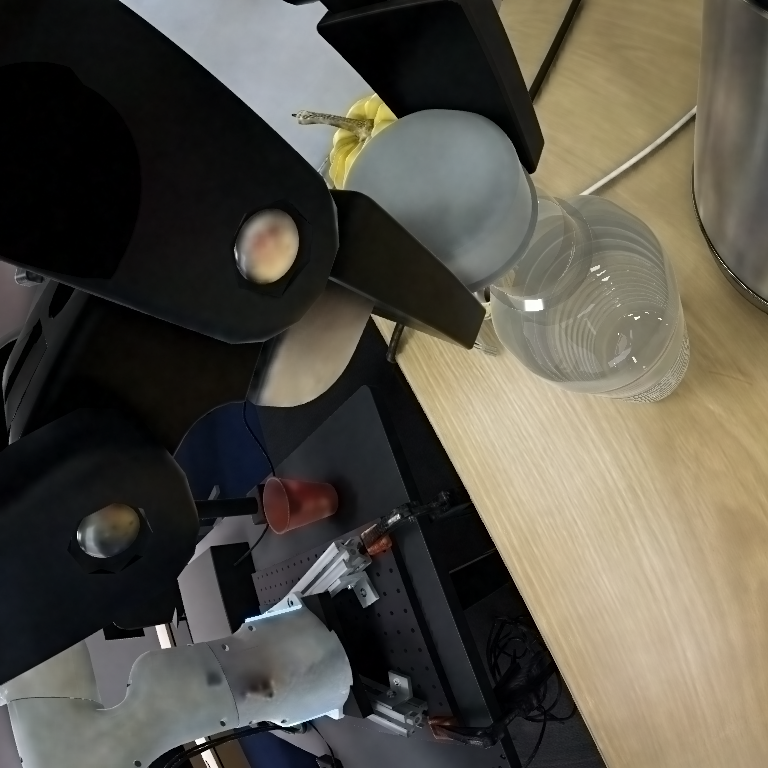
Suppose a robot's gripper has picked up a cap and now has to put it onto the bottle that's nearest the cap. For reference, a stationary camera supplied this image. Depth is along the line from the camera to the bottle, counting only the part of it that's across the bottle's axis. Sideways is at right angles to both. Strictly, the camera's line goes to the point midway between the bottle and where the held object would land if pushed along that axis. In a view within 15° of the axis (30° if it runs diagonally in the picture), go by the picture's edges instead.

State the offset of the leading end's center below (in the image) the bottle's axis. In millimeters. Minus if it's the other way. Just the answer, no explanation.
4
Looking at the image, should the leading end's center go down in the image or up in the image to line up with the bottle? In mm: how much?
4 mm up
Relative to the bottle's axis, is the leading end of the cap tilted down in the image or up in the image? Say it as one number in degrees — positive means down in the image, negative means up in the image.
13
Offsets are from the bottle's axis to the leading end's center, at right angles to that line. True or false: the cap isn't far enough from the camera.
True
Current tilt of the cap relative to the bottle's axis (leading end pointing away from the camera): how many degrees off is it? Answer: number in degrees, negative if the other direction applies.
14
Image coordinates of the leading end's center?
(449, 213)
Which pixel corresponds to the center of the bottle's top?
(526, 245)
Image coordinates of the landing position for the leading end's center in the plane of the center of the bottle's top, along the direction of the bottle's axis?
(535, 271)
